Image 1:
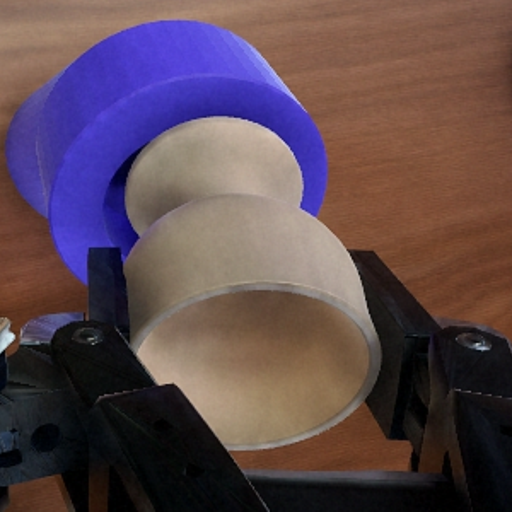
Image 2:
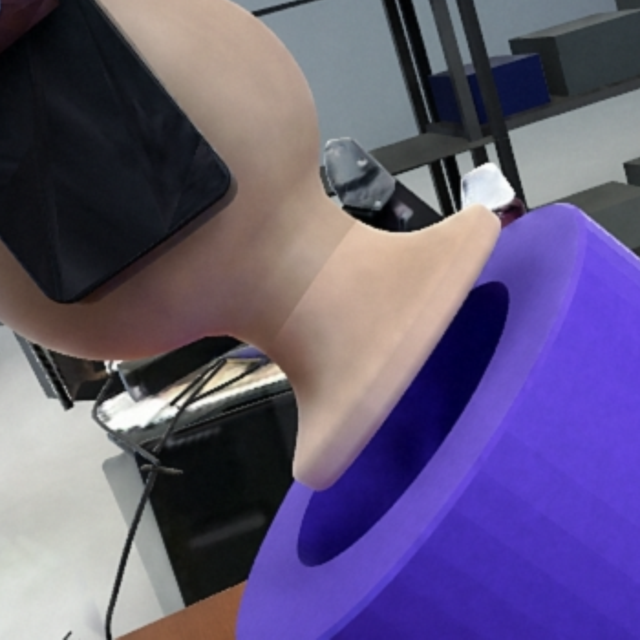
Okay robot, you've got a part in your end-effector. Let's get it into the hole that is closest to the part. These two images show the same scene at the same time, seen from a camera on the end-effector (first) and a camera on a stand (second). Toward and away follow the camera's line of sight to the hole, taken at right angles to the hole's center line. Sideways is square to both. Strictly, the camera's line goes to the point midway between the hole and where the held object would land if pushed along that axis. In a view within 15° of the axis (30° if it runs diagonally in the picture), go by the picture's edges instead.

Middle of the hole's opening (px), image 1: (189, 204)
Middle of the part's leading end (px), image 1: (210, 188)
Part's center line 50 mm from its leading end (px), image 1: (242, 344)
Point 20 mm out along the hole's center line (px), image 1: (211, 253)
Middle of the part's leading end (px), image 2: (413, 354)
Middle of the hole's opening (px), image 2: (400, 416)
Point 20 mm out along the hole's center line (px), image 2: (275, 325)
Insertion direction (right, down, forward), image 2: [0.77, 0.60, 0.22]
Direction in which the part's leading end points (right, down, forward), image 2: [0.82, 0.56, 0.07]
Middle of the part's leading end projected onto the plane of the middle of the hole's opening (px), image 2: (440, 374)
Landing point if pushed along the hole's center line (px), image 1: (206, 178)

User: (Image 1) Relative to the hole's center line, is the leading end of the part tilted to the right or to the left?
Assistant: Right

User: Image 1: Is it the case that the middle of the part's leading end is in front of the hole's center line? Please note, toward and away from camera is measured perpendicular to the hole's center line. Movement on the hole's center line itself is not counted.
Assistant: Yes

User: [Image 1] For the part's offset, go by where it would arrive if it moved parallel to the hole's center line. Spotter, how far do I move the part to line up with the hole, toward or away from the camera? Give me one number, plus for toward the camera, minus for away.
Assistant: -5.0 mm
